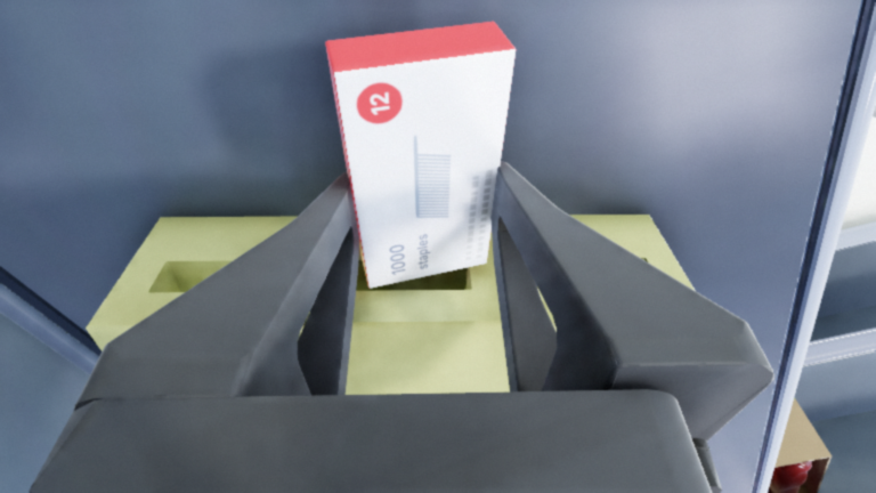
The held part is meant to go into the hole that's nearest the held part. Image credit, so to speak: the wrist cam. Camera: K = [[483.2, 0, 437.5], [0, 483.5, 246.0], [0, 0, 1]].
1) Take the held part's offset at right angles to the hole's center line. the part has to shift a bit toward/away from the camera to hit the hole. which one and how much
toward, 2 mm
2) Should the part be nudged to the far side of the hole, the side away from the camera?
No
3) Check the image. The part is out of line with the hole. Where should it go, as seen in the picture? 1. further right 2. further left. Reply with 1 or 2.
2
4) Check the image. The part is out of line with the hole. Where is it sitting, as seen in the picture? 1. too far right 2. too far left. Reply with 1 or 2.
1
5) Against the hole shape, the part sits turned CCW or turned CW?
CCW
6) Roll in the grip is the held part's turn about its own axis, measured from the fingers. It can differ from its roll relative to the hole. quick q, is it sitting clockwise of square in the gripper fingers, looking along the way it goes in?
no
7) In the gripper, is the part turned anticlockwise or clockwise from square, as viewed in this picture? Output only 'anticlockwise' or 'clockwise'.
anticlockwise
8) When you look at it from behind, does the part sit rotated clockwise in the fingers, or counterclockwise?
counterclockwise
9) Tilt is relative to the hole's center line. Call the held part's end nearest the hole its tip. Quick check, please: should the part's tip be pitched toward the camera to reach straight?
Yes
